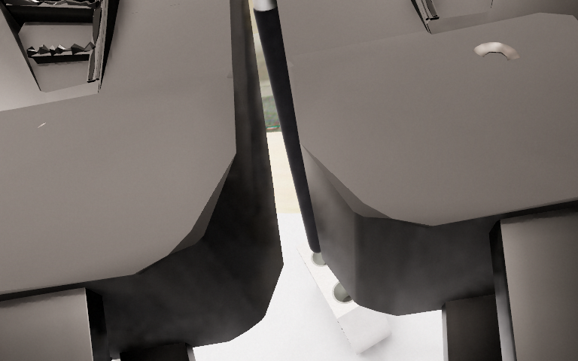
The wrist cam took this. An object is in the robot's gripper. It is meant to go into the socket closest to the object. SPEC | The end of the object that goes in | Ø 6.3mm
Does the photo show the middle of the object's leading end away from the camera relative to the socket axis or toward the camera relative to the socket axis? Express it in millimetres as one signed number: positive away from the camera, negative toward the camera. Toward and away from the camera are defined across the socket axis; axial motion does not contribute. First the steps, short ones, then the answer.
Leading end at [317, 250], socket at [345, 291]
Gap along the axis ≈ 26.9 mm
Pushed straight in, it lands at [335, 285]
Its miss has a component of 9.8 px away from the camera
Scale that way ≈ 2.02 px/mm
Offset = 9.8 / 2.02 = 4.9 mm
=> 4.9
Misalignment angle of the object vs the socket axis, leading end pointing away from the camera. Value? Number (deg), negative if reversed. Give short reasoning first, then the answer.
Leading end at [317, 250]
50 mm back along its center line: [299, 158]
If it were straight, that would be at [273, 162]
The difference has a component of 6.0 px toward the camera
At about 2.02 px/mm, that's 6.0 / 2.02 = 3.0 mm
Its upper end leans asin(3.0 / 50) = 3° that way, so its leading end points away from the camera
=> 3
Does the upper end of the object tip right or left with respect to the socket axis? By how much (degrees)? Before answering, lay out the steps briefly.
Leading end at [317, 250]
50 mm back along its center line: [299, 158]
If it were straight, that would be at [273, 162]
The difference has a component of 24.2 px right
At about 3.16 px/mm, that's 24.2 / 3.16 = 7.7 mm
Its upper end leans asin(7.7 / 50) = 9° that way, so its leading end points left
=> Right, 9 degrees
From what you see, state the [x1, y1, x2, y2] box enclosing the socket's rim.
[333, 280, 357, 302]
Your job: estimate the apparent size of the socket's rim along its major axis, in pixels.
24 px
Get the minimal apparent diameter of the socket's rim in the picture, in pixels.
21 px
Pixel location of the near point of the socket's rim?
[350, 300]
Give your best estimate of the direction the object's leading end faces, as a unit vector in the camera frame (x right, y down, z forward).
[0.16, 0.69, 0.70]
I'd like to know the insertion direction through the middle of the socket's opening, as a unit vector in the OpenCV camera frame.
[0.32, 0.67, 0.67]
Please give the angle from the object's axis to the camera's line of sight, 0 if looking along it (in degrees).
36 degrees
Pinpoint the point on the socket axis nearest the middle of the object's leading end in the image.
[328, 256]
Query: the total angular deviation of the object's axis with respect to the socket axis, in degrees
9 degrees
